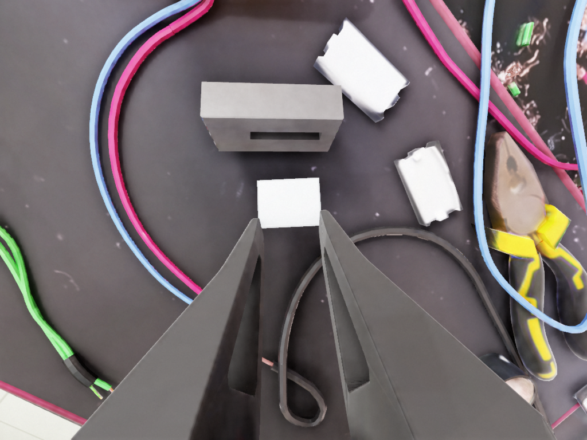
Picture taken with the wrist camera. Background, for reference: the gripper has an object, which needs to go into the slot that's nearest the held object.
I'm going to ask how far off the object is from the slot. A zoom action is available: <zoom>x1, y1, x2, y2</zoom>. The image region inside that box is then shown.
<zoom>220, 90, 360, 230</zoom>
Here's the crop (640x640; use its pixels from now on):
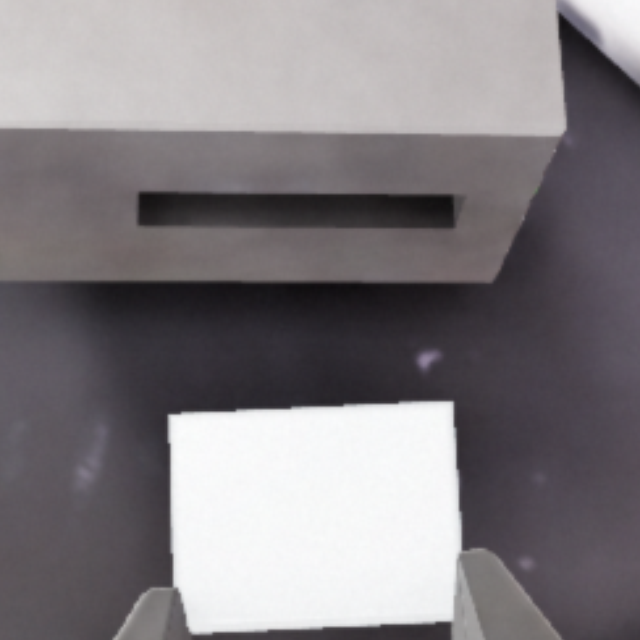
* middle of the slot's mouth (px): (299,211)
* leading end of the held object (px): (311,411)
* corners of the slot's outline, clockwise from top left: (130,192), (466,195), (454,228), (137,226)
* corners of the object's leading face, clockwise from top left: (169,414), (452,400), (449,409), (173,422)
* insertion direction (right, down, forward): [-0.04, -0.98, 0.18]
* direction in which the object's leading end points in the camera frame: [-0.05, -0.99, 0.14]
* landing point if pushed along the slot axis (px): (305,247)
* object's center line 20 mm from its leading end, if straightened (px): (317,612)
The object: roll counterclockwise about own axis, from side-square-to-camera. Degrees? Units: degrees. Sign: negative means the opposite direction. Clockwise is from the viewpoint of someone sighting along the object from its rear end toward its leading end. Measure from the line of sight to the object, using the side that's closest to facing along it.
1
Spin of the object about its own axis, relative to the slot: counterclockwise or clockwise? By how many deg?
counterclockwise, 5°
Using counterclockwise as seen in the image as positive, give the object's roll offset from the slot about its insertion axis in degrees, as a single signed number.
5
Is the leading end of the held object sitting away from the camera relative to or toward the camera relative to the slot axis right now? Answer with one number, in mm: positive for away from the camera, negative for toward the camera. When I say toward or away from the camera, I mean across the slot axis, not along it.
7
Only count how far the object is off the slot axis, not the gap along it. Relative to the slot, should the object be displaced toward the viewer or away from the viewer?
Toward the viewer
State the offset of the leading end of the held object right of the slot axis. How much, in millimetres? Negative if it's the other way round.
1
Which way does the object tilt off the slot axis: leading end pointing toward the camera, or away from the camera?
toward
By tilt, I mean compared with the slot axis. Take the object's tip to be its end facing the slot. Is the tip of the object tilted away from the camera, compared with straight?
No
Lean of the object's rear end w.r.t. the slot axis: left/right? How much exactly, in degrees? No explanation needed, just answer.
right, 1°
